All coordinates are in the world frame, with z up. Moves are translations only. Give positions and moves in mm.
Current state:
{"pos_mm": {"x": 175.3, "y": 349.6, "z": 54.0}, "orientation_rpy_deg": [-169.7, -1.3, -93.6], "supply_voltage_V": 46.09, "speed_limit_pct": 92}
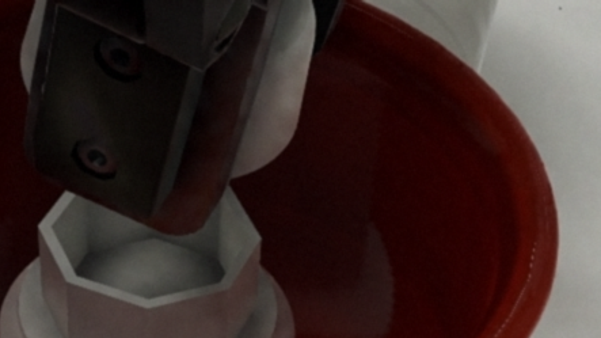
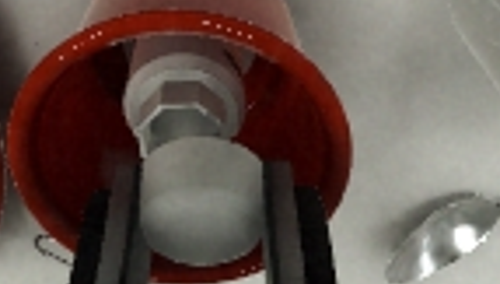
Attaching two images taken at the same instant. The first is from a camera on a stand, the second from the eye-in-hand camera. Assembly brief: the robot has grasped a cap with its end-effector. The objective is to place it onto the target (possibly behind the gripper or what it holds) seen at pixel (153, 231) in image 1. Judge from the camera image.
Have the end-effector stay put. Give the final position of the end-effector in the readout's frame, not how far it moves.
{"x": 175.3, "y": 349.6, "z": 54.0}
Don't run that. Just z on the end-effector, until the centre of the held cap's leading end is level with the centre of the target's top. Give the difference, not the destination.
{"x": 0.0, "y": 0.0, "z": -19.2}
